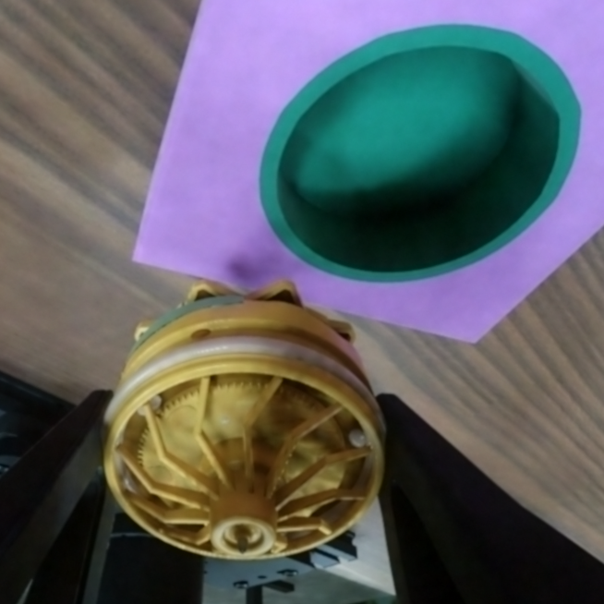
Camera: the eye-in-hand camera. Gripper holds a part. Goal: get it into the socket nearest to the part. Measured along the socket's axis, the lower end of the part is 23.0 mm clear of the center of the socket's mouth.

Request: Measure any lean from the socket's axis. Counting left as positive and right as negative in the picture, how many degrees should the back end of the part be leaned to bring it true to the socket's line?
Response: 3°

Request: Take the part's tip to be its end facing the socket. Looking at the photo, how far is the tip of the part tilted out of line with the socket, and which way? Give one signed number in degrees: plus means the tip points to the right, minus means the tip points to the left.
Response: -3°

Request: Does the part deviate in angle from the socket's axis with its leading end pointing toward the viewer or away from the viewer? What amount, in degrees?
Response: 15° away

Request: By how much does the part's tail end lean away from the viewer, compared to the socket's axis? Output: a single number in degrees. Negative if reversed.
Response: -15

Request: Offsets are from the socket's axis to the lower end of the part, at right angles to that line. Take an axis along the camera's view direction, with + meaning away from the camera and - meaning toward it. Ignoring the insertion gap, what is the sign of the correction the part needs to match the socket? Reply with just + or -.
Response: -
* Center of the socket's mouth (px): x=412, y=178
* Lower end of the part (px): x=244, y=372
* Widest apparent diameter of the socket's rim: 294 px
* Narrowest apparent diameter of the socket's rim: 213 px
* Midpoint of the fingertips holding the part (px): x=243, y=421
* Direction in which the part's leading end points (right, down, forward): [0.02, -0.43, 0.90]
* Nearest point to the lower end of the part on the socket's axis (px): x=445, y=258
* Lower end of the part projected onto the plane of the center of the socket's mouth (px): x=245, y=291
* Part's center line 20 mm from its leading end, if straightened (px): x=244, y=466
